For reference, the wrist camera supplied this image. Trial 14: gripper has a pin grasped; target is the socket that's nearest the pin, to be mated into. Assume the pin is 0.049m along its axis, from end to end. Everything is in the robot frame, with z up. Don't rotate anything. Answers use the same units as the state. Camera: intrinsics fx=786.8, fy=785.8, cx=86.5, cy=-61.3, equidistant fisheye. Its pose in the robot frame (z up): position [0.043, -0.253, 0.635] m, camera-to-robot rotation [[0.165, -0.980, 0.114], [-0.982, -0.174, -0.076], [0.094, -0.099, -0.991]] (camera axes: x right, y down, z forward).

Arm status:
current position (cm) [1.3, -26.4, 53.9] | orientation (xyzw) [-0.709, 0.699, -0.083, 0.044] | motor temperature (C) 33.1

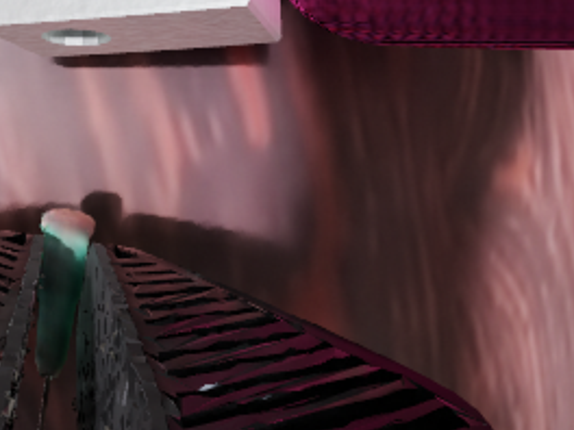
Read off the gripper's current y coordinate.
-26.4
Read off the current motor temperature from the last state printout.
33.1 C
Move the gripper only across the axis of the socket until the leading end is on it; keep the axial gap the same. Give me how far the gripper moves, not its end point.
[0.1, 0.1, 0.5]
